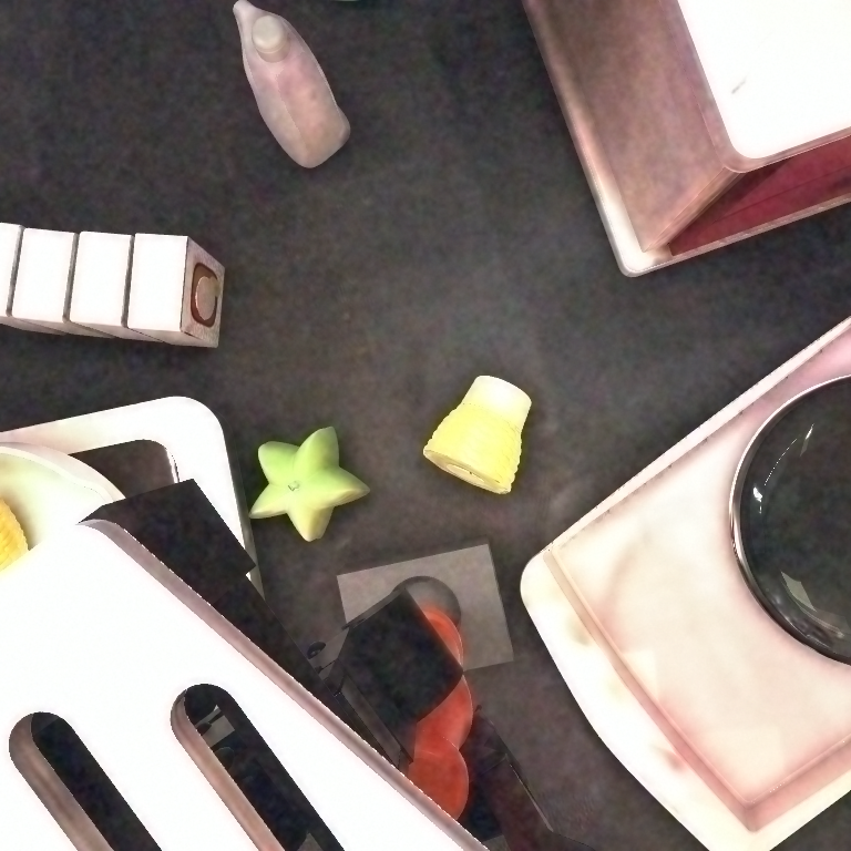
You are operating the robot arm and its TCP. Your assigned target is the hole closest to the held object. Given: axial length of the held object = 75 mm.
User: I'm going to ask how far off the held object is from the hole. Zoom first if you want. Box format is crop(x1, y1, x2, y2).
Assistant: crop(240, 480, 600, 840)
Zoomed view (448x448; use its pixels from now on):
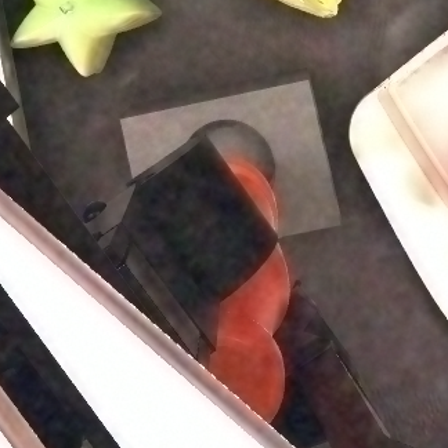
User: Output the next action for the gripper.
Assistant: Tilt the held object's rear end 4° to the left and 3° nearer to the camera, pivoting on its leading end. Shift the held object 1 mm to the left. Then guide it straight in.
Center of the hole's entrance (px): (227, 169)
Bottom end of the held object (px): (222, 208)
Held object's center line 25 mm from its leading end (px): (221, 251)
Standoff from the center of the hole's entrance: 35 mm
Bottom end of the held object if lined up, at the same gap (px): (220, 206)
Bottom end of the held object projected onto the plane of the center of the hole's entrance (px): (229, 170)
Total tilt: 5°
